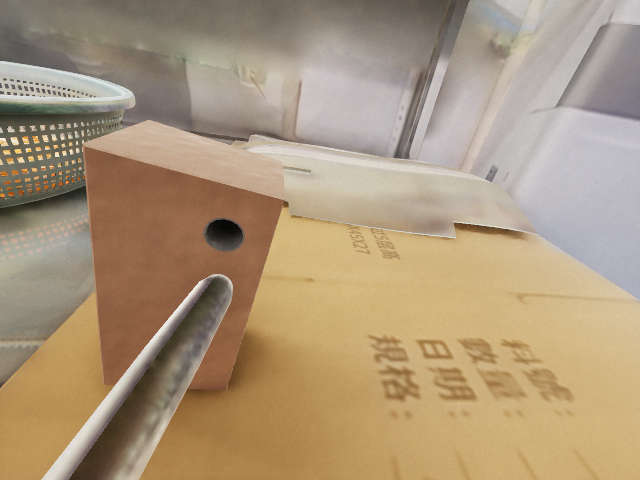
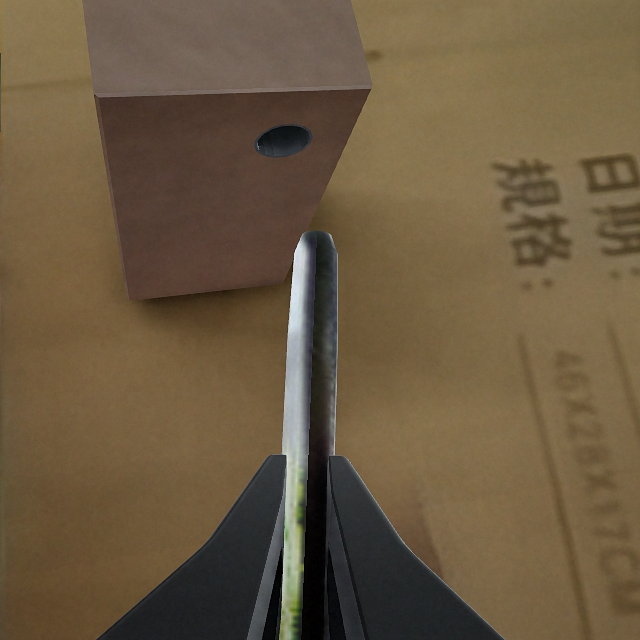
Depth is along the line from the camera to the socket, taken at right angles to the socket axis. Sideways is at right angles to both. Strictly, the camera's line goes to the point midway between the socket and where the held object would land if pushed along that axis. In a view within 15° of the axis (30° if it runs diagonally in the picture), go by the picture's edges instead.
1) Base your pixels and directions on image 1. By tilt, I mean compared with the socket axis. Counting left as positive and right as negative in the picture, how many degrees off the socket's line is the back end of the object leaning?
13°
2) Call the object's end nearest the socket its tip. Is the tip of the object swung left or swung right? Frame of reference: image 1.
It's swung right.
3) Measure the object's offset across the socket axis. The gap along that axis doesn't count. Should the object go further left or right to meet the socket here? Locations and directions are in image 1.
left
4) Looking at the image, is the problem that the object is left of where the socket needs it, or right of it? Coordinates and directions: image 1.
It's right of it.
